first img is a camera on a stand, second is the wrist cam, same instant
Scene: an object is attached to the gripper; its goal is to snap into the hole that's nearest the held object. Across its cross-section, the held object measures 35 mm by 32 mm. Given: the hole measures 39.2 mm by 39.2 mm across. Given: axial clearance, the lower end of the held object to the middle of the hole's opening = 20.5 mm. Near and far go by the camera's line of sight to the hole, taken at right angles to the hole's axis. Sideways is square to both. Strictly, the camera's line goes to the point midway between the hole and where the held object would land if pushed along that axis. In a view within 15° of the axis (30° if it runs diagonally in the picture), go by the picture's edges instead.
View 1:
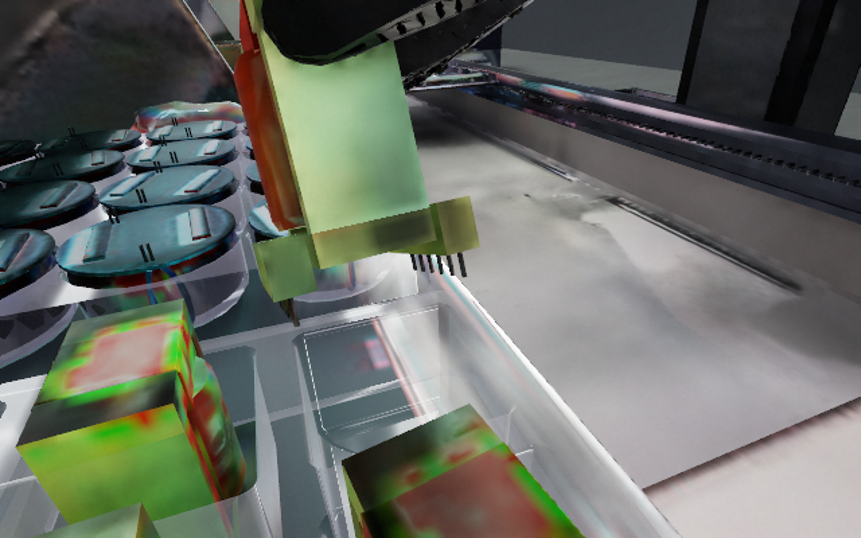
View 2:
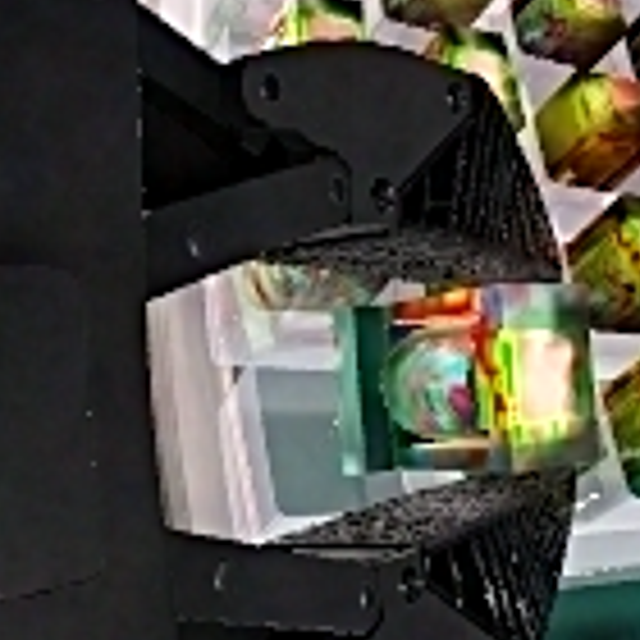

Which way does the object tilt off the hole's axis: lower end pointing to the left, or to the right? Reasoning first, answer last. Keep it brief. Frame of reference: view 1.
Lower end at (367, 293)
30 mm back along its center line: (329, 136)
If it were straight, that would be at (349, 135)
The difference has a component of 22.7 px to the left
At about 5.87 px/mm, that's 22.7 / 5.87 = 3.9 mm
Its upper end leans asin(3.9 / 30) = 7° that way, so its lower end points to the right
Answer: right
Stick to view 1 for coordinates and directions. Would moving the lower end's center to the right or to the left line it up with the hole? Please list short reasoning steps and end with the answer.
Lower end at (367, 293), hole at (393, 368)
Gap along the axis ≈ 20.5 mm
Pushed straight in, it lands at (376, 373)
Its miss has a component of 17.6 px to the left
Scale that way ≈ 4.67 px/mm
Offset = 17.6 / 4.67 = 3.8 mm
Answer: right
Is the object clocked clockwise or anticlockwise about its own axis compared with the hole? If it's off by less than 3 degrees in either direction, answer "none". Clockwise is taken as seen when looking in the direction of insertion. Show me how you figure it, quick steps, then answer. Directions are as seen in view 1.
Across its lower end, its midline runs from (286, 316) to (439, 272)
Matched to the hole, that would run from (286, 314) to (442, 273)
So it's rolled about 7° anticlockwise
Answer: anticlockwise
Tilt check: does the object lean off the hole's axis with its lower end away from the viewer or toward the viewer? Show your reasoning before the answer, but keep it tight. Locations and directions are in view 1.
If it were straight, the object would be seen about 58° from end-on
It's seen about 81° from end-on
Its upper end leans 81 - 58 = 23° away from the viewer, so its lower end points toward the viewer
Answer: toward
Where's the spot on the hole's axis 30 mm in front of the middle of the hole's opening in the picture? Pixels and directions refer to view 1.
(382, 244)
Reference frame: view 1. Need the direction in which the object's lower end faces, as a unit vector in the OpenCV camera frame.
[0.21, 0.97, 0.14]
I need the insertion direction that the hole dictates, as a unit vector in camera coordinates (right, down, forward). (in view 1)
[0.03, 0.87, 0.49]
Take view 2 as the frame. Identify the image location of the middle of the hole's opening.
(344, 426)
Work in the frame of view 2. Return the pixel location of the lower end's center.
(398, 385)
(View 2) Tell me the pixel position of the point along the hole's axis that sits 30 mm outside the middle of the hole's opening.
(401, 365)
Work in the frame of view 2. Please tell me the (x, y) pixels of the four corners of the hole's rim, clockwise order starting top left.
(250, 340), (406, 348), (440, 509), (277, 517)
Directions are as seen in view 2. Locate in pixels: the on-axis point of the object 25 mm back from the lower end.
(463, 380)
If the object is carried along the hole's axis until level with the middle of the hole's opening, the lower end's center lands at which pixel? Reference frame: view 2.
(360, 425)
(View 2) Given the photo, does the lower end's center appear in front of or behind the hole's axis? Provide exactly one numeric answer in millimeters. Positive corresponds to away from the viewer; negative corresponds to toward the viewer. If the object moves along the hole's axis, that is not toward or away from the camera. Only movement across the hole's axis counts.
3.2
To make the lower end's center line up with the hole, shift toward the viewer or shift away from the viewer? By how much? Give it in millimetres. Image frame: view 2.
toward, 3.2 mm
